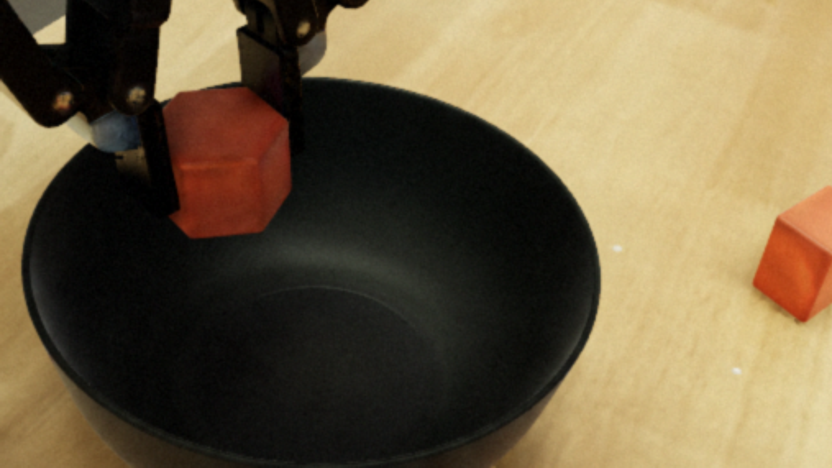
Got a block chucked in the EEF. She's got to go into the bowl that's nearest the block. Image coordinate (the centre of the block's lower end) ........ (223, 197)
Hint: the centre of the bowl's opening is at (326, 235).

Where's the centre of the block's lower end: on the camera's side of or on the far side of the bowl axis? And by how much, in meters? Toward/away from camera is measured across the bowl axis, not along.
Far side, 0.0076 m
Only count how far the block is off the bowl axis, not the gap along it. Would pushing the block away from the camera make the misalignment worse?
Yes
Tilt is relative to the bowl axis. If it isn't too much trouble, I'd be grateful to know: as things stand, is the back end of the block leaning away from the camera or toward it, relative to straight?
Toward
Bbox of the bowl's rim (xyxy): [29, 79, 594, 461]
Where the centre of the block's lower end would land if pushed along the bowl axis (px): (223, 215)
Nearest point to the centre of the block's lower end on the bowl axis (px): (328, 217)
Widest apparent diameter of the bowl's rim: 565 px
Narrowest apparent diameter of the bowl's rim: 381 px
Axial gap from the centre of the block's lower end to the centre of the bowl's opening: 0.0071 m
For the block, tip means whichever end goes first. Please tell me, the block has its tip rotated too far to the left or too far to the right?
Too far to the right.
